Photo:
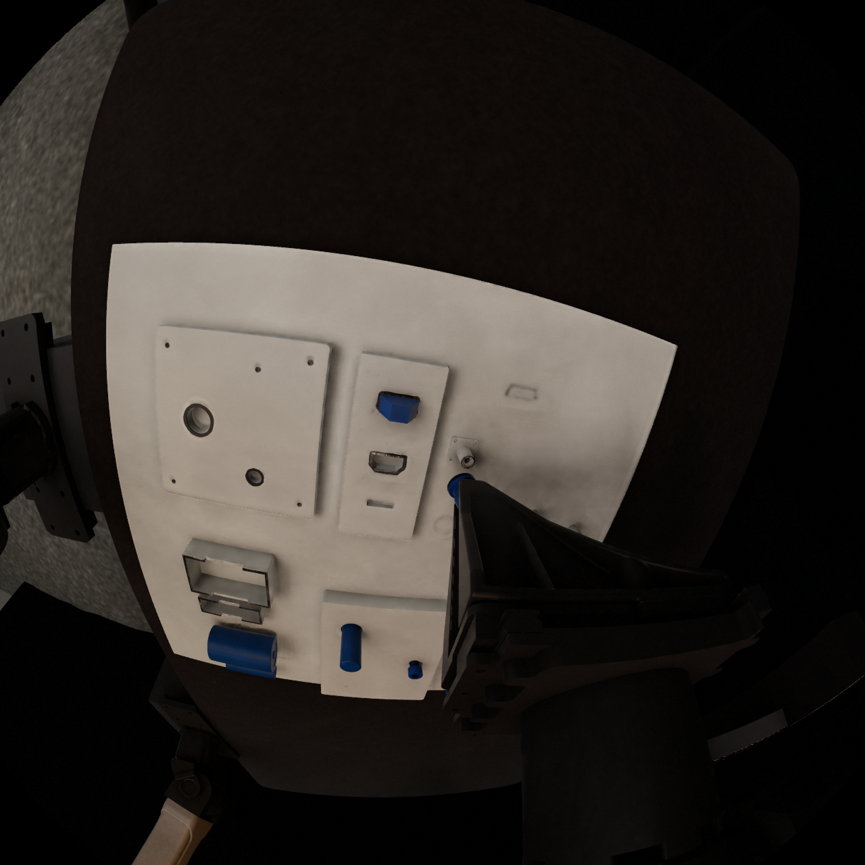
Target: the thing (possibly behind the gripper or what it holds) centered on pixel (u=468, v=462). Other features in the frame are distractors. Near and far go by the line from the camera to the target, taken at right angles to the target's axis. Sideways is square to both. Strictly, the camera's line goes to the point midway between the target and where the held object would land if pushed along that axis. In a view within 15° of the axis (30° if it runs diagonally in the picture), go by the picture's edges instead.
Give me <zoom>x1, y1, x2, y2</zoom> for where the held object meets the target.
<zoom>380, 420, 490, 530</zoom>
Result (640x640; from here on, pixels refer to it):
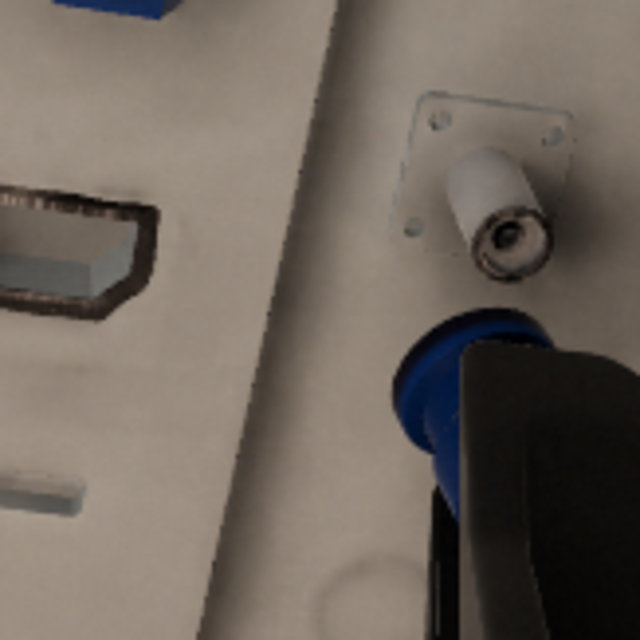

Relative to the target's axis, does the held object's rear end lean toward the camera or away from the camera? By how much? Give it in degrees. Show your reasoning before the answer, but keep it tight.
If it were straight, the held object would be seen about 32° from end-on
It's seen about 47° from end-on
Its rear end leans 47 - 32 = 15° away from the camera, so its leading end points toward the camera
Final answer: away, 15°

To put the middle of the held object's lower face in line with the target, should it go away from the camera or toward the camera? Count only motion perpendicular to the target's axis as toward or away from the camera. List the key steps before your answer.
Leading end at [470, 371], target at [513, 246]
Gap along the axis ≈ 34.2 mm
Pushed straight on, it lands at [404, 197]
Its miss has a component of 88.7 px toward the camera
Scale that way ≈ 9.0 px/mm
Offset = 88.7 / 9.0 = 9.9 mm
Final answer: away

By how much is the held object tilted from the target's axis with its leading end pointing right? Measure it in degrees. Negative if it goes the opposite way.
-5

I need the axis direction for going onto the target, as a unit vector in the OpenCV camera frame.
[-0.12, -0.37, 0.92]

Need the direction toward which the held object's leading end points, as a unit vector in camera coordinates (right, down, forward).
[-0.30, -0.54, 0.79]

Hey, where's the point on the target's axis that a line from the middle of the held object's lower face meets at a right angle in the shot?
[595, 424]
